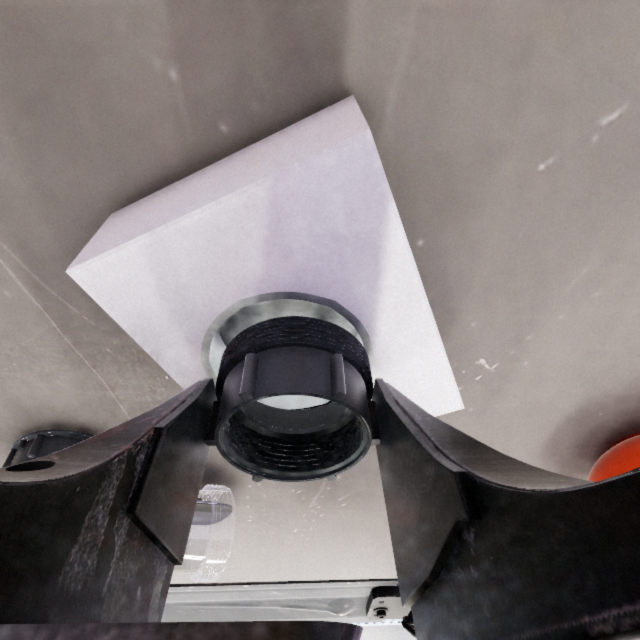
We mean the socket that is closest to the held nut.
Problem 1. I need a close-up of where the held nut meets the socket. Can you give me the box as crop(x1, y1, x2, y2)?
crop(140, 200, 420, 480)
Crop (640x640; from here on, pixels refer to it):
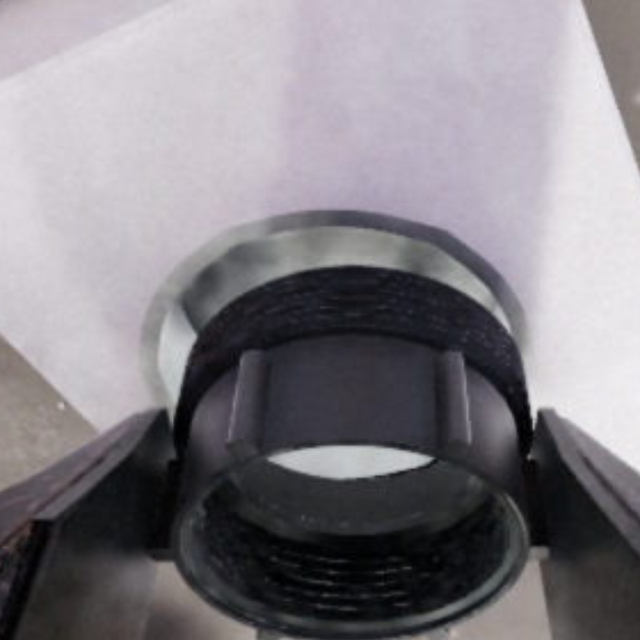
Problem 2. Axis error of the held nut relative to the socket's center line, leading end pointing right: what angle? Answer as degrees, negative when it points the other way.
1
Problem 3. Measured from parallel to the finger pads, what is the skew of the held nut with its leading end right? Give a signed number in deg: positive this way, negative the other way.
0
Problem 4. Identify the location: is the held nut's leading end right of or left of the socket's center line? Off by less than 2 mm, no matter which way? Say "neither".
Right
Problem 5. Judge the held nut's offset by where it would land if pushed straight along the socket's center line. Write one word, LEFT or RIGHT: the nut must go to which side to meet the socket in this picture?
LEFT
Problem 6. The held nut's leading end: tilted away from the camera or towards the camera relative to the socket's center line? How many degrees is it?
Towards, 1°
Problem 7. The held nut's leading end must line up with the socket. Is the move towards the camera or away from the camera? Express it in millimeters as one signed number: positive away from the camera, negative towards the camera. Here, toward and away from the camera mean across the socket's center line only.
-4
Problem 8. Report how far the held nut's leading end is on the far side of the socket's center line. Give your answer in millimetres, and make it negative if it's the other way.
4
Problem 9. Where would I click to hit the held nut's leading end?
[358, 388]
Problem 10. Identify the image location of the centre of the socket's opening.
[338, 367]
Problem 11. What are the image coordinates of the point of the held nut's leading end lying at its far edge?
[355, 490]
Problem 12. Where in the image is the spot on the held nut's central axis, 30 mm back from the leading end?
[354, 542]
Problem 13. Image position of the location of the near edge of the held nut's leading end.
[361, 260]
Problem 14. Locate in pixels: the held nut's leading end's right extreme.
[523, 391]
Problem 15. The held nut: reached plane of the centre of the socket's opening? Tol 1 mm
Yes
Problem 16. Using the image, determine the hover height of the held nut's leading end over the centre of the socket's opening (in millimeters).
1 mm
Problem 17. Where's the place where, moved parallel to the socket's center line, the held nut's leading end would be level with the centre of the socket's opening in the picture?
[358, 385]
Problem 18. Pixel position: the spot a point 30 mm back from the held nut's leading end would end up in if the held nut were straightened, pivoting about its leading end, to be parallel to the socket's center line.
[357, 540]
